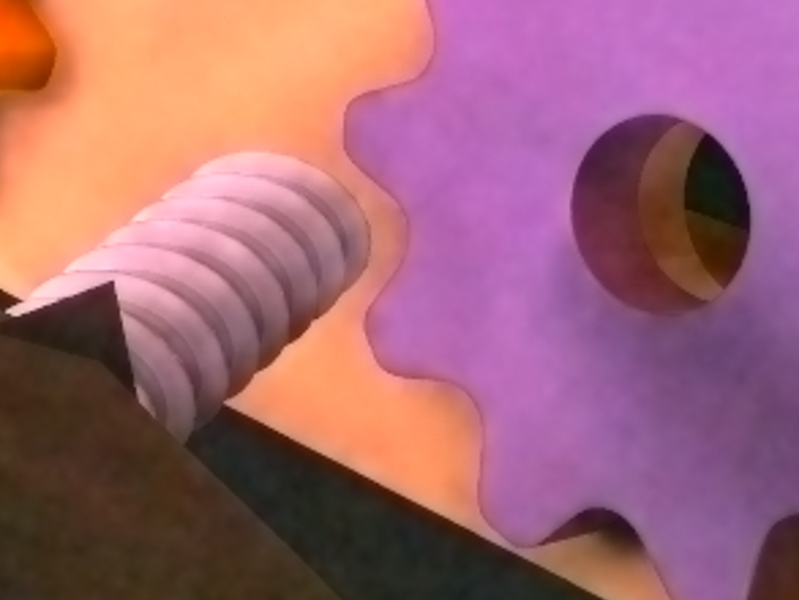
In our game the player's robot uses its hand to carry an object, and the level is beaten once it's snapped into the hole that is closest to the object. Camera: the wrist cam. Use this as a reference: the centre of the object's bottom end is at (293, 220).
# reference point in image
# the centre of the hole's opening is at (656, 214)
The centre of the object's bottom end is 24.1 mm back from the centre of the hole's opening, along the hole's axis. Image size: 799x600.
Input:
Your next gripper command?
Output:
Swing the object's back end 18 deg up in the image and 11 deg away from the camera, pivoting on its leading end. Shift the object 1.9 mm down in the image and 10.9 mm towards the camera. Then push it straight in.

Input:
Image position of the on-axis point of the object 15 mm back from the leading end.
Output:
(184, 310)

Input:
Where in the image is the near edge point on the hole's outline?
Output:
(748, 206)

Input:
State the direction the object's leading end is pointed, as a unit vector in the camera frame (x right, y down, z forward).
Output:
[0.56, -0.30, 0.77]

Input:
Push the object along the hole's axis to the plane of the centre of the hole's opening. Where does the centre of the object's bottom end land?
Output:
(516, 200)

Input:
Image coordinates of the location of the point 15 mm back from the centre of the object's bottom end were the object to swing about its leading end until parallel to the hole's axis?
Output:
(129, 235)
